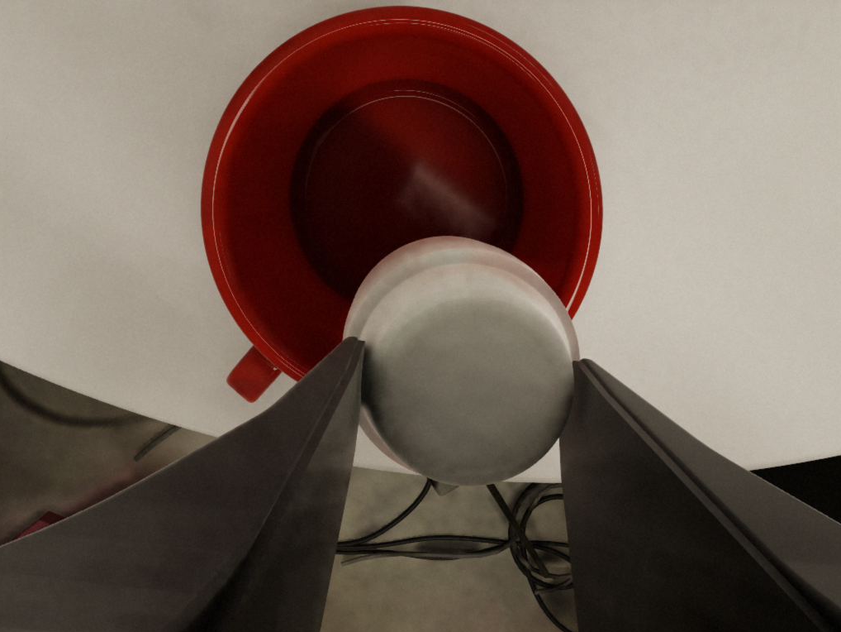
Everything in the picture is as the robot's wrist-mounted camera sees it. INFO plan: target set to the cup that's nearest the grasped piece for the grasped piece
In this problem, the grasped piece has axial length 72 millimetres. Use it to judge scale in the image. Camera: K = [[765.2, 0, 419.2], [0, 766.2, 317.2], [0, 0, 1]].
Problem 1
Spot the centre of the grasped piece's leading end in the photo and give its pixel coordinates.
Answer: [446, 334]

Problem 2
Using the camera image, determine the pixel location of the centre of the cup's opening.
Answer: [403, 220]

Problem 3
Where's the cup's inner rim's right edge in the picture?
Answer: [587, 220]

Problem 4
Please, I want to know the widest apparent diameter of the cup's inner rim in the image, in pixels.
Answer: 370 px

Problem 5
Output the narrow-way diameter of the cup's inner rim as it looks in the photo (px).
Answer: 360 px

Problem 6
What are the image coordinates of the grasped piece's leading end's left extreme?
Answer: [347, 334]

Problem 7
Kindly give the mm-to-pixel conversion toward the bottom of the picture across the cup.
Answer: 4.4

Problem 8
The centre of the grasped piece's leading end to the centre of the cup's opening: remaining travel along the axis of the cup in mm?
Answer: Unclear when looking along the axis: roughly 0 to 19 mm. A side view would help.

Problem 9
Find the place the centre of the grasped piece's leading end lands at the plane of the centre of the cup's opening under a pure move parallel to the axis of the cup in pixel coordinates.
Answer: [445, 331]

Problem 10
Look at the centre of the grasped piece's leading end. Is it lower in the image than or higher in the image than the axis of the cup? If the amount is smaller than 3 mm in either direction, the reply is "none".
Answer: lower

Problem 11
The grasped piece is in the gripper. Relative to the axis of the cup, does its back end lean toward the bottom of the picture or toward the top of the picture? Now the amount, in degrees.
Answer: up, 1°

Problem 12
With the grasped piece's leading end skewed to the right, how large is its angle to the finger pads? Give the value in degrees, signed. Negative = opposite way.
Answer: -1

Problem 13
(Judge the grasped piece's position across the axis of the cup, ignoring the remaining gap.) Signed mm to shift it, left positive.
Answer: 9.6 mm

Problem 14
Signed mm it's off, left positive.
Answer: -9.6 mm
